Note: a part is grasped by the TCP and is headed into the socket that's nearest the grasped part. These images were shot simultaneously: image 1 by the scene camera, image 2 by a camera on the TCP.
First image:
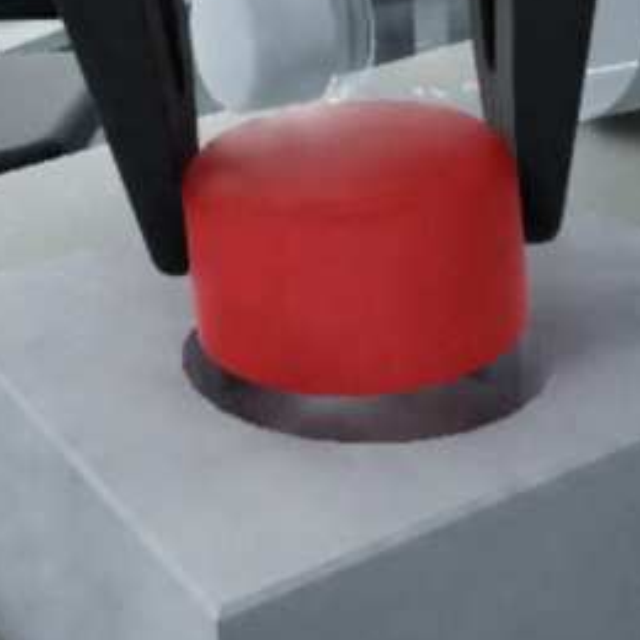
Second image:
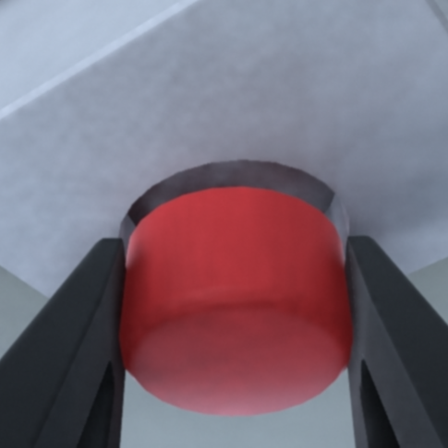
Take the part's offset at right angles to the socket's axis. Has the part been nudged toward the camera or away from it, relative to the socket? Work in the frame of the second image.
Toward it
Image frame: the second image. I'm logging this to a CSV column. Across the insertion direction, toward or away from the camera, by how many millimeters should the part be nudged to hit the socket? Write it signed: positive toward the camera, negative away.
-0.6
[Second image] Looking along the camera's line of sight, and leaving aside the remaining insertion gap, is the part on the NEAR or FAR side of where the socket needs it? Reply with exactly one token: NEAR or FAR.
NEAR
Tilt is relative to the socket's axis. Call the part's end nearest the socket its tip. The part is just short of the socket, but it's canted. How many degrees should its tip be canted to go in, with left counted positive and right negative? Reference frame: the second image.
+4°
